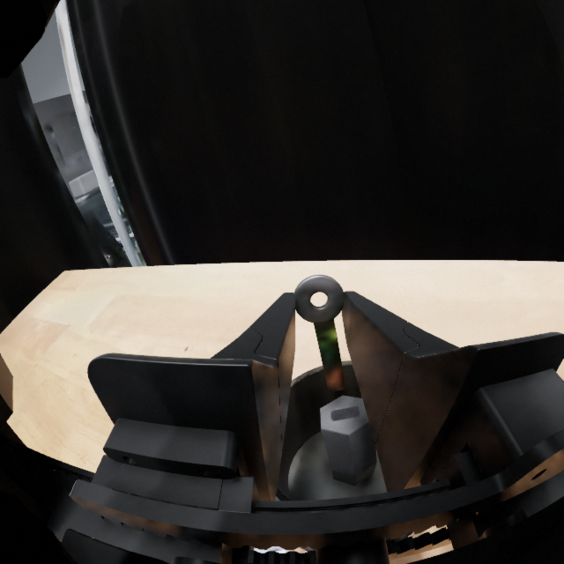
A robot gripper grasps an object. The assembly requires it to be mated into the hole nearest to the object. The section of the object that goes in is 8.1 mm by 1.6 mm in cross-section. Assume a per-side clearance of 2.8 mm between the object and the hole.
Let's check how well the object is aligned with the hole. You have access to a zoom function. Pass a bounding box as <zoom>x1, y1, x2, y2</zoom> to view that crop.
<zoom>290, 330, 390, 430</zoom>
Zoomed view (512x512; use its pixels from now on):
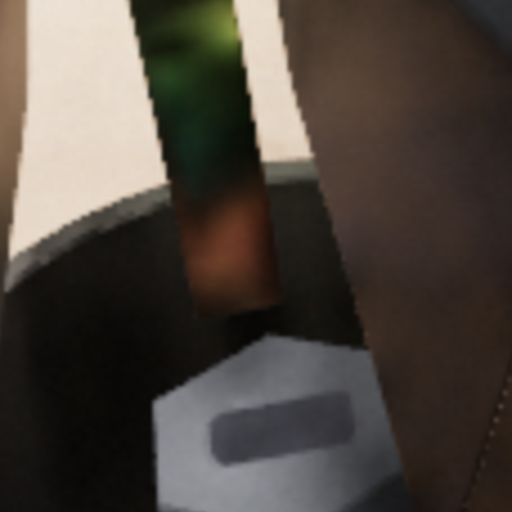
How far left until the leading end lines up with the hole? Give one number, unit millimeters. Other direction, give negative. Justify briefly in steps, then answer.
Leading end at (240, 311), hole at (282, 428)
Gap along the axis ≈ 13.2 mm
Pushed straight in, it lands at (261, 413)
Its miss has a component of 18.7 px left
Scale that way ≈ 10.76 px/mm
Offset = 18.7 / 10.76 = 1.7 mm
So: -1.7
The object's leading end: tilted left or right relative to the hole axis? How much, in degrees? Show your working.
Leading end at (240, 311)
30 mm back along its center line: (185, 28)
If it were straight, that would be at (182, 26)
The difference has a component of 3.2 px right
At about 12.67 px/mm, that's 3.2 / 12.67 = 0.3 mm
Its rear end leans asin(0.3 / 30) = 1° that way, so its leading end points left
So: left, 1°
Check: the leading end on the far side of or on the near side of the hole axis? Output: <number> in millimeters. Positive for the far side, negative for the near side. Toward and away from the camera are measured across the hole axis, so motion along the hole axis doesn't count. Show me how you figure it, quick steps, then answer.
Leading end at (240, 311), hole at (282, 428)
Gap along the axis ≈ 13.2 mm
Pushed straight in, it lands at (261, 413)
Its miss has a component of 18.6 px to the far side
Scale that way ≈ 7.27 px/mm
Offset = 18.6 / 7.27 = 2.6 mm
So: 2.6
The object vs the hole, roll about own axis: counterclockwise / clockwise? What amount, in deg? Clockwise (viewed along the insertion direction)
counterclockwise, 4°
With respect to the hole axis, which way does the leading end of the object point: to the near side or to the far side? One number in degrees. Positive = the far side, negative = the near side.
1
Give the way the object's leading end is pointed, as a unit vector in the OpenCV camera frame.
[0.24, 0.92, 0.30]
